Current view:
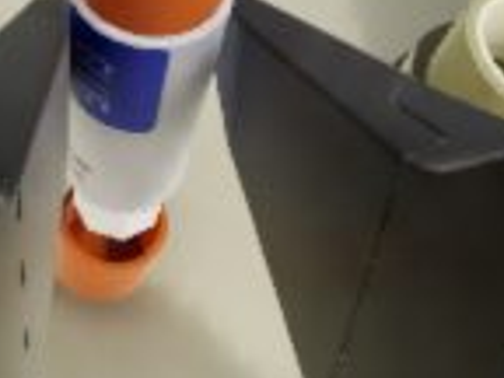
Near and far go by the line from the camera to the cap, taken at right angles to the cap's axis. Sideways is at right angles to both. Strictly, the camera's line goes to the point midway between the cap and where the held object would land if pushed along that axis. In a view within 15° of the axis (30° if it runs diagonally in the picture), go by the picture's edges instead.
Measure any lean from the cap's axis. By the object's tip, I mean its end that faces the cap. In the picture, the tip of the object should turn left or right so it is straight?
left
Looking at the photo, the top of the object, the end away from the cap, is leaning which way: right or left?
left
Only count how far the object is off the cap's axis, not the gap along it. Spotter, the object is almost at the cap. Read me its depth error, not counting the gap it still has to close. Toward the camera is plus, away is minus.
-2 mm
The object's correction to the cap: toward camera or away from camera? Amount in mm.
Toward camera, 2 mm.
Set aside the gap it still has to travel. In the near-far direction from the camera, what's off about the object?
It's too far from the camera.
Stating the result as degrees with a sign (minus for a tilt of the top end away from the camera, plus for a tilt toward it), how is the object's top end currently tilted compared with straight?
+4°
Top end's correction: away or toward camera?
away
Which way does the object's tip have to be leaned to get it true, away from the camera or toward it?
Toward
